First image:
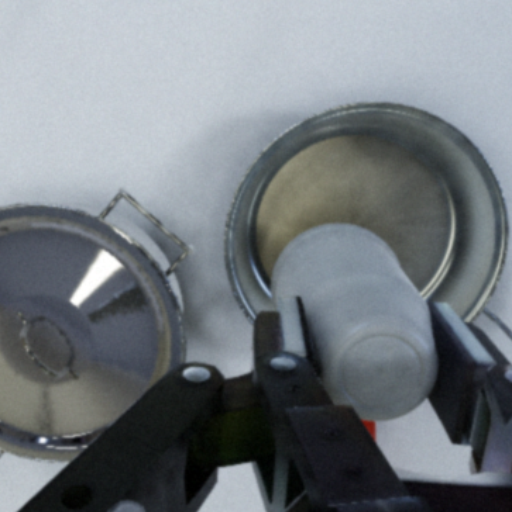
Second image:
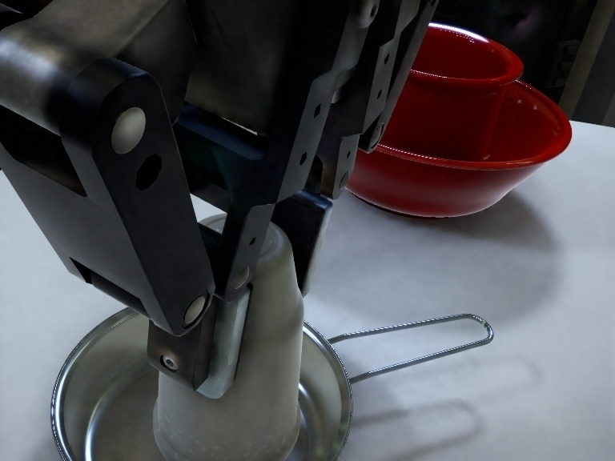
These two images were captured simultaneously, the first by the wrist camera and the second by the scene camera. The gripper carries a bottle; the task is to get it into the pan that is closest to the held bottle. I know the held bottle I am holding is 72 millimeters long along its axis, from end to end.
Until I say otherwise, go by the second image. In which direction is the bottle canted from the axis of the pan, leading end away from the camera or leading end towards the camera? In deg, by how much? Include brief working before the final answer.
Leading end at (227, 421)
10 mm back along its center line: (228, 400)
If it were straight, that would be at (229, 400)
The difference has a component of 0.1 px away from the camera
At about 2.61 px/mm, that's 0.1 / 2.61 = 0.0 mm
Its back end leans asin(0.0 / 10) = 0° that way
Answer: 0 degrees
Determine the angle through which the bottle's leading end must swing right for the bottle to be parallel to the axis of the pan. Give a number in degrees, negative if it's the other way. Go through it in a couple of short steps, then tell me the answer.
Leading end at (227, 421)
10 mm back along its center line: (228, 400)
If it were straight, that would be at (229, 400)
The difference has a component of 0.5 px left
At about 3.27 px/mm, that's 0.5 / 3.27 = 0.2 mm
Its back end leans asin(0.2 / 10) = 1° that way, so its leading end points right
Answer: -1
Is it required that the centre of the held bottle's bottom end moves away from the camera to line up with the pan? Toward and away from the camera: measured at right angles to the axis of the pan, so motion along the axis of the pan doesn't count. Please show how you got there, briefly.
The second image: leading end at (227, 421), pan at (208, 387)
The first image: leading end at (334, 285), pan at (364, 246)
Let g be the gap along the axis, d the offset away from the second image's camera, and s the offset to the right in the second image
s ≈ 7.0 mm
In the second image it looks -10.3 mm out along the axis: 0.65 g + 0.76 d - 0.02 s = -10.3
In the first image it looks -16.5 mm across the axis (right is positive): 0.98 d - 0.2 s = -16.5
Solving: g = 2.4 mm, d = -15.4 mm
Answer: Yes
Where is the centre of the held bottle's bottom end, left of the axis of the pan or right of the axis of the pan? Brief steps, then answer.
Leading end at (227, 421), pan at (208, 387)
Gap along the axis ≈ 2.4 mm
Pushed straight in, it lands at (227, 425)
Its miss has a component of 21.6 px right
Scale that way ≈ 3.08 px/mm
Offset = 21.6 / 3.08 = 7.0 mm
Answer: Right
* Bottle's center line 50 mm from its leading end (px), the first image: (362, 338)
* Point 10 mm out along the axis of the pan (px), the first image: (370, 253)
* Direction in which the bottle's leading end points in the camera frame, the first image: [0.06, -0.24, 0.97]
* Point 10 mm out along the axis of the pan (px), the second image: (209, 366)
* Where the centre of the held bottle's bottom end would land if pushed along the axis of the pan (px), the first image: (333, 283)
